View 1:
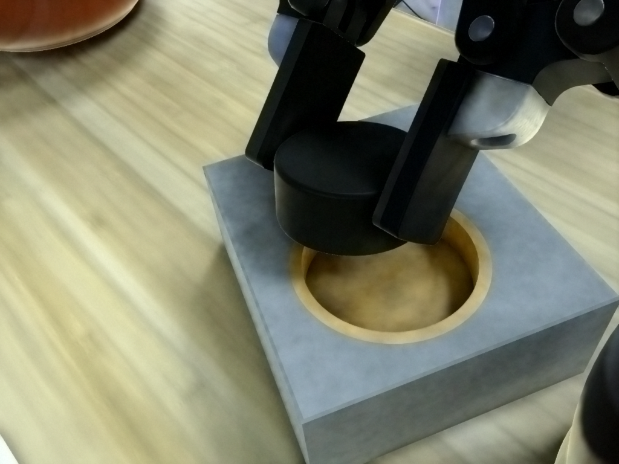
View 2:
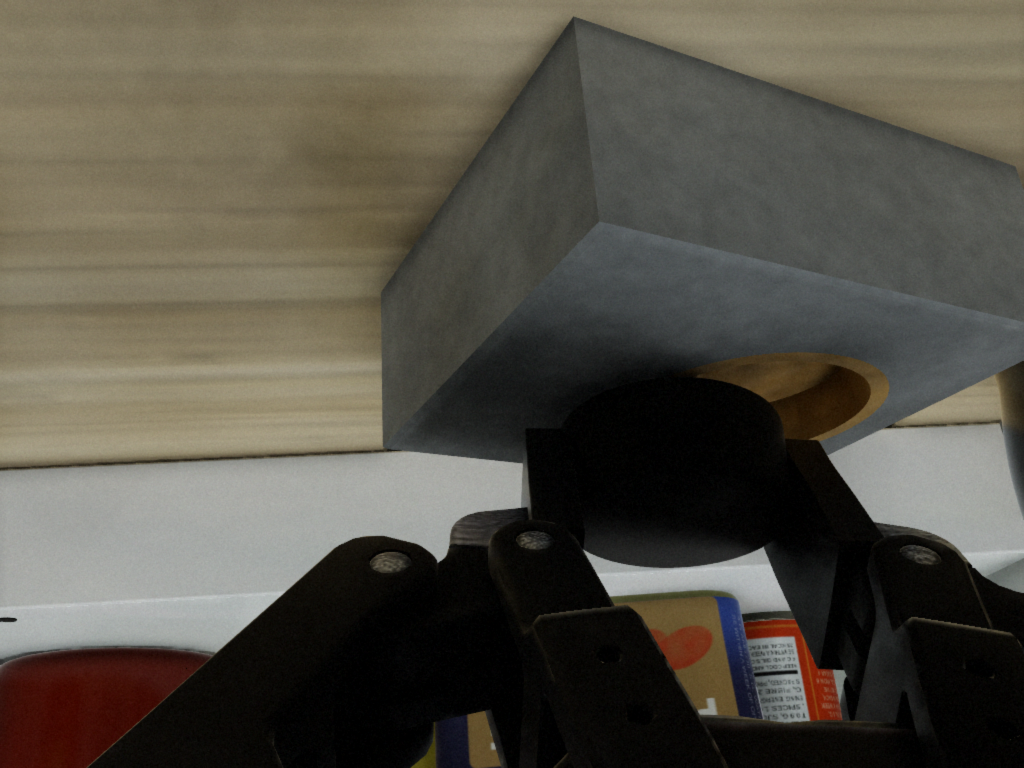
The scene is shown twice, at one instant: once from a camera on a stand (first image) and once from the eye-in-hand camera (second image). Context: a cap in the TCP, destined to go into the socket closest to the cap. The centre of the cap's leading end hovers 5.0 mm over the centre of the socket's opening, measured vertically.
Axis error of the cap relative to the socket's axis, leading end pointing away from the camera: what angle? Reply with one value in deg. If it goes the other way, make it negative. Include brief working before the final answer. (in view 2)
If it were straight, the cap would be seen about 70° from end-on
It's seen about 60° from end-on
Its back end leans 70 - 60 = 10° closer to the camera, so its leading end points farther from the camera
Answer: 10

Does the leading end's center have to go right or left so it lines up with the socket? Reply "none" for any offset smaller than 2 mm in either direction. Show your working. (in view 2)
Leading end at (668, 438), socket at (744, 414)
Gap along the axis ≈ 5.0 mm
Pushed straight in, it lands at (664, 412)
Its miss has a component of 78.2 px left
Scale that way ≈ 5.66 px/mm
Offset = 78.2 / 5.66 = 13.8 mm
Answer: right

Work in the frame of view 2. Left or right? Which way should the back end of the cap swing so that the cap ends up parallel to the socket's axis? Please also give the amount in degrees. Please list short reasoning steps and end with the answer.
Leading end at (668, 438)
10 mm back along its center line: (672, 488)
If it were straight, that would be at (676, 492)
The difference has a component of 2.9 px left
At about 5.92 px/mm, that's 2.9 / 5.92 = 0.5 mm
Its back end leans asin(0.5 / 10) = 3° that way, so its leading end points right
Answer: 3 degrees right

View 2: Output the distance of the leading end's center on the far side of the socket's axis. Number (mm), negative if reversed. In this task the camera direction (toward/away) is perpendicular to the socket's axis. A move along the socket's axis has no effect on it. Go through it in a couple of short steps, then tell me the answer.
View 2: leading end at (668, 438), socket at (744, 414)
View 1: leading end at (351, 210), socket at (388, 257)
Let g be the gap along the axis, d the offset away from view 2's camera, and s the offset to the right in view 2
s ≈ -13.8 mm
In view 2 it looks 1.9 mm out along the axis: 0.93 g + 0.36 d + 0.01 s = 1.9
In view 1 it looks 12.1 mm out along the axis: 0.65 g - 0.7 d - 0.29 s = 12.1
Solving: g = 4.9 mm, d = -7.0 mm
Answer: -7.0

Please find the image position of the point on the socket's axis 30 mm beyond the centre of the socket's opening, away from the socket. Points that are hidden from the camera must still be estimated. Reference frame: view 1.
(391, 166)

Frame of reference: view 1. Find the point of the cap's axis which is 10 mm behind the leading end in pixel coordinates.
(351, 177)

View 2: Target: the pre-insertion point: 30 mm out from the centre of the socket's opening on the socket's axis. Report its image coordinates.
(774, 578)

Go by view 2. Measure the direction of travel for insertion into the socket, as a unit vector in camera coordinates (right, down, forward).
[-0.07, -0.91, 0.42]

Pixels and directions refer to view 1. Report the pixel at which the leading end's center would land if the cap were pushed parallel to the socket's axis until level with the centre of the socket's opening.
(351, 223)

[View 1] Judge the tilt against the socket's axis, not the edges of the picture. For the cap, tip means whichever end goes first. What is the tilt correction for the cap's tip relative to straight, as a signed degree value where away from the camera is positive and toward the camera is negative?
+10°

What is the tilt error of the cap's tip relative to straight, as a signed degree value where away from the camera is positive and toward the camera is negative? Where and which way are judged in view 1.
-10°
